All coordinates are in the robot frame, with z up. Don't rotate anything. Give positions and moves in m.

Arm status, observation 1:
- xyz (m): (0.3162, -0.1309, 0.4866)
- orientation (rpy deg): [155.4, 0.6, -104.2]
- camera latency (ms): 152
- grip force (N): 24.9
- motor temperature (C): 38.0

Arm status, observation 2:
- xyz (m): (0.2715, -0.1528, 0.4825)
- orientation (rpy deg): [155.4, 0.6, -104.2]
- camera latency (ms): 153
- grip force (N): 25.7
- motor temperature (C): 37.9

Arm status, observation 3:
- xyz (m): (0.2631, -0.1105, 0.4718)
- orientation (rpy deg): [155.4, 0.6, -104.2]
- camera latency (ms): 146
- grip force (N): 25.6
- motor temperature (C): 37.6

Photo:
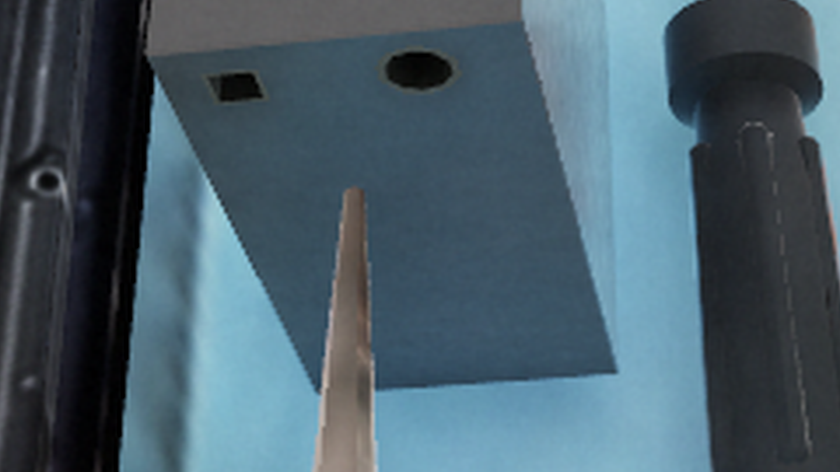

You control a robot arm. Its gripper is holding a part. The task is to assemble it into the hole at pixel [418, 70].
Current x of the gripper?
0.2631

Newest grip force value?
25.6 N
